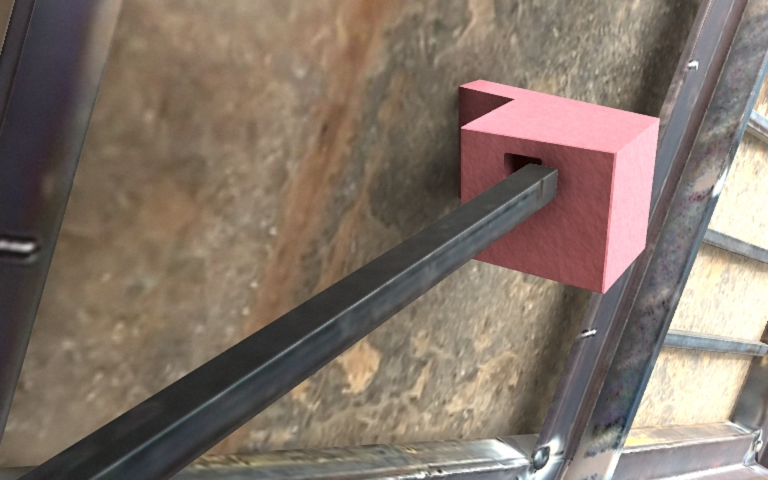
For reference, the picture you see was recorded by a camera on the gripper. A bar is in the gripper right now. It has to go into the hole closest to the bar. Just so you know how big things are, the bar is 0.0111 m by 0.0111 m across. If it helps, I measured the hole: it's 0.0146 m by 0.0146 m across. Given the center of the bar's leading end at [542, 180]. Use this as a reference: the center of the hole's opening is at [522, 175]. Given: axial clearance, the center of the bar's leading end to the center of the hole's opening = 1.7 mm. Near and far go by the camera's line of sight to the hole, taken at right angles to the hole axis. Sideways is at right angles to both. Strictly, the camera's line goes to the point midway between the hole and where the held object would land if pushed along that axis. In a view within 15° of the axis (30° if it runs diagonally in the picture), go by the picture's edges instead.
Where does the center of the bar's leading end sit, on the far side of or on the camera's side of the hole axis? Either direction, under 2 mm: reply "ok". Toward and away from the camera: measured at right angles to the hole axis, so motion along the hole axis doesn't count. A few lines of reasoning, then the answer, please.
Leading end at [542, 180], hole at [522, 175]
Gap along the axis ≈ 1.7 mm
Pushed straight in, it lands at [544, 178]
Its miss has a component of 16.3 px towards the camera
Scale that way ≈ 2.47 px/mm
Offset = 16.3 / 2.47 = 6.6 mm
Answer: camera's side
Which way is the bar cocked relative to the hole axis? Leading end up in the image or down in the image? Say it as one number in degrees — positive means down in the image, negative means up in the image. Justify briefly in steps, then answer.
Leading end at [542, 180]
50 mm back along its center line: [468, 230]
If it were straight, that would be at [470, 233]
The difference has a component of 3.4 px up in the image
At about 3.35 px/mm, that's 3.4 / 3.35 = 1.0 mm
Its tail end leans asin(1.0 / 50) = 1° that way, so its leading end points down in the image
Answer: 1
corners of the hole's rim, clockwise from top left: [504, 152], [542, 158], [540, 198], [503, 190]
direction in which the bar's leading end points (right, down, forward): [0.59, -0.35, 0.72]
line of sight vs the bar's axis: 31°
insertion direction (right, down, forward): [0.58, -0.37, 0.72]
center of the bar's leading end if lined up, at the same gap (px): [519, 176]
